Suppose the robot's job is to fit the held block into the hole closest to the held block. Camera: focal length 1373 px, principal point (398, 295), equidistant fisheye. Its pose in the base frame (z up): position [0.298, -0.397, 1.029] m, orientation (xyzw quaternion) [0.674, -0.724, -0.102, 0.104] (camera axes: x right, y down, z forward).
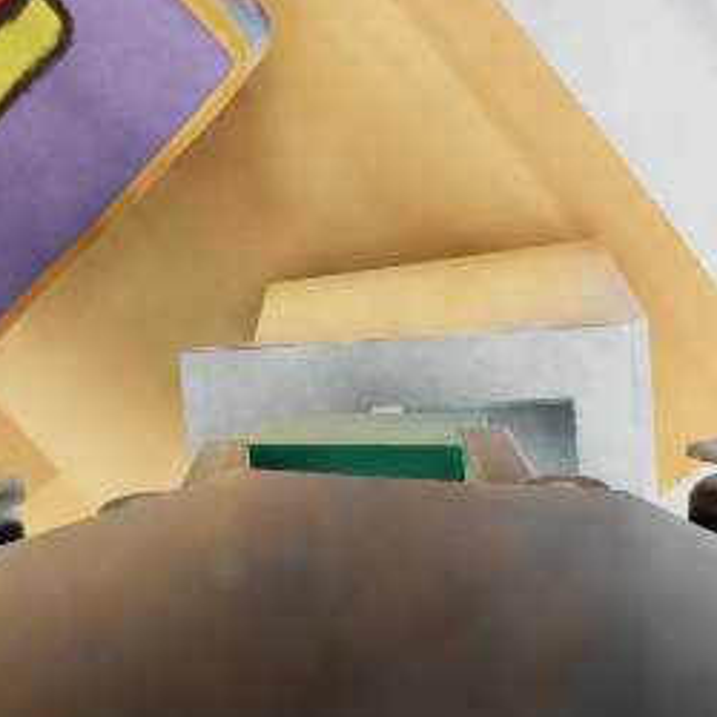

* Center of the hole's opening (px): (478, 502)
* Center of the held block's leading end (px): (390, 508)
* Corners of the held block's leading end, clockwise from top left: (290, 412), (488, 412), (491, 604), (297, 599)
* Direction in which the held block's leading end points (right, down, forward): [0.17, -0.07, 0.98]
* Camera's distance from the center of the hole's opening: 20.6 cm
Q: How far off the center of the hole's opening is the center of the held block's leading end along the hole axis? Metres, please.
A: Unclear when looking along the axis: probably 0.000 to 0.017 m. A look from the side would help.
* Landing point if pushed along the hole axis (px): (398, 503)
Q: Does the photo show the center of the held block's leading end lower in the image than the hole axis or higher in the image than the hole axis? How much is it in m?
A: Lower, 0.001 m
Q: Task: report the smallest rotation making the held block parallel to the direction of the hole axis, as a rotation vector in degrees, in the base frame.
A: [-4, 3, 0]
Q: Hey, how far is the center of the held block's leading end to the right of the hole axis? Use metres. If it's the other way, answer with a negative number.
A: -0.012
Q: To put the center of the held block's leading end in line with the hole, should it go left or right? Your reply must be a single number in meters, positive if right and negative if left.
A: 0.012
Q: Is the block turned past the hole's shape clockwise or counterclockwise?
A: clockwise
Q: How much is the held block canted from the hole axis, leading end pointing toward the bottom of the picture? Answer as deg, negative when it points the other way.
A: -3.1
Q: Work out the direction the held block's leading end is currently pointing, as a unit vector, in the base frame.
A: [-0.23, -0.17, -0.96]
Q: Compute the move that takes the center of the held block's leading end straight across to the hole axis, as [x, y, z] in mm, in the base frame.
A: [0.6, -12.0, 2.9]
